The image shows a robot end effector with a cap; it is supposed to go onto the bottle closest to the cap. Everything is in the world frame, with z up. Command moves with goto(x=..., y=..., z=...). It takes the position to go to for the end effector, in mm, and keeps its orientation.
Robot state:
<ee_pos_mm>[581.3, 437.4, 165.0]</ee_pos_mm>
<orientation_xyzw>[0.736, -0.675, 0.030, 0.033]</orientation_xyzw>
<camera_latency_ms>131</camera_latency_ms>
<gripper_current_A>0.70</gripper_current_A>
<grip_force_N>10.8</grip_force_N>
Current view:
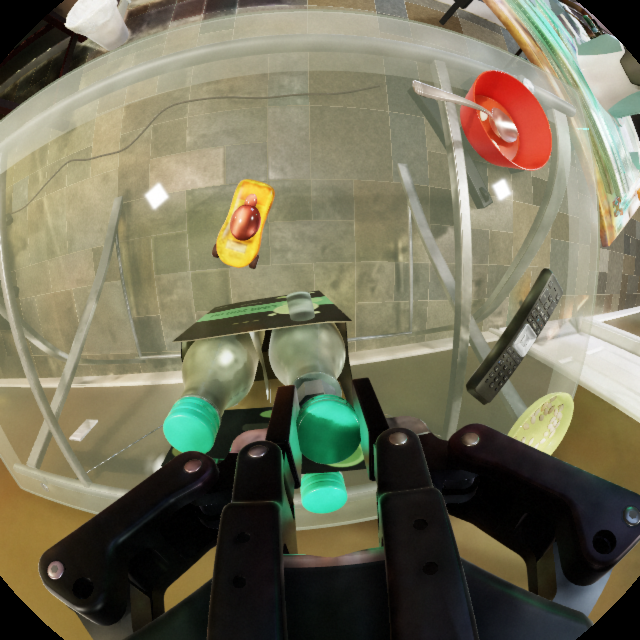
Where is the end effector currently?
[581.3, 437.4, 165.0]

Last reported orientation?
[0.736, -0.675, 0.030, 0.033]

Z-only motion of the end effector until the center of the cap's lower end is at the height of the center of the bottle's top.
goto(x=581.3, y=437.4, z=159.0)

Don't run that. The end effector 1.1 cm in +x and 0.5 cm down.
goto(x=592.3, y=437.4, z=160.0)
